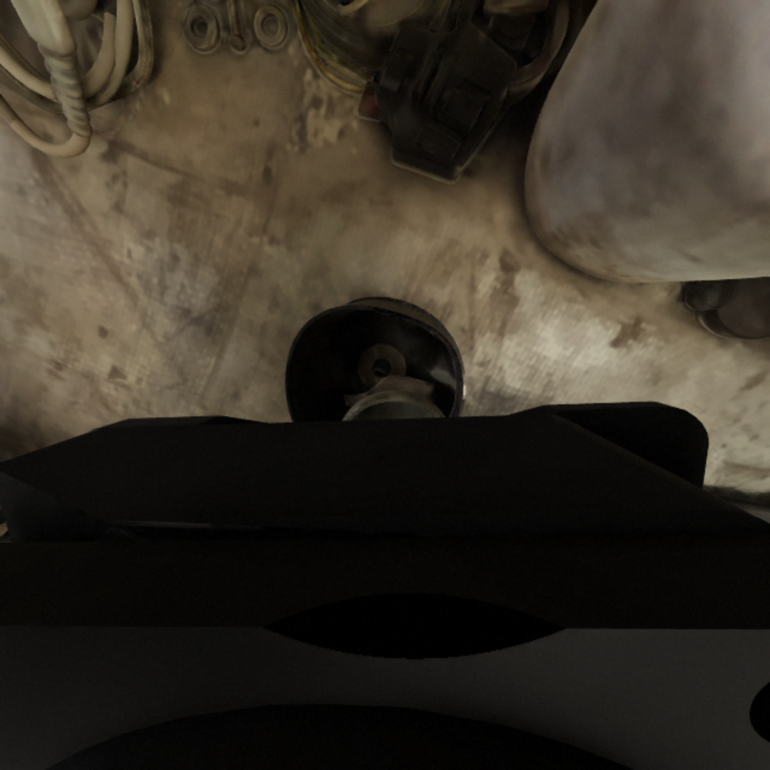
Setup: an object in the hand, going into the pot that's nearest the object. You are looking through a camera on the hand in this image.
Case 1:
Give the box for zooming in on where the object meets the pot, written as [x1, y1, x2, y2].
[190, 170, 630, 610]
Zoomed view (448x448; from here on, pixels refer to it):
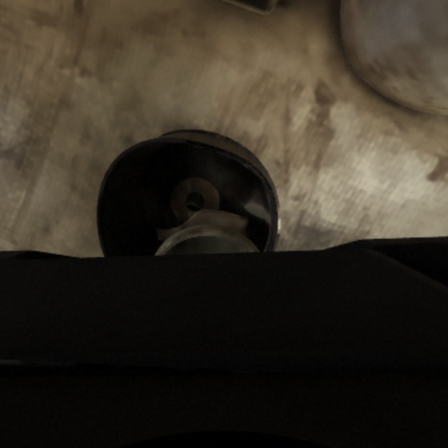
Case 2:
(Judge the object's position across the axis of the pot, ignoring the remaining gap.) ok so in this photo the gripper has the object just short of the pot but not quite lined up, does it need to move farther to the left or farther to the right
farther to the left
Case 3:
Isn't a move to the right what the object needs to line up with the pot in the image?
No
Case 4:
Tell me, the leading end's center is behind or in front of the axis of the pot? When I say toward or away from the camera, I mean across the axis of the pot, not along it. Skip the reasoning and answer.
Behind
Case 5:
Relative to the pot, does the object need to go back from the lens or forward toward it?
Forward toward the lens, 13.9 mm.
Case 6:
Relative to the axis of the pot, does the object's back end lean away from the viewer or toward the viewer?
Away
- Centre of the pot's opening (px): (182, 234)
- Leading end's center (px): (207, 276)
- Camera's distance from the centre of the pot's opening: 11.9 cm
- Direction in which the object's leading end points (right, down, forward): [0.06, -0.39, 0.92]
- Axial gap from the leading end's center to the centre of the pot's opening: 4.6 mm
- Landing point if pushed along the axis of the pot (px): (207, 271)
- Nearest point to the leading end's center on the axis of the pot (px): (181, 237)
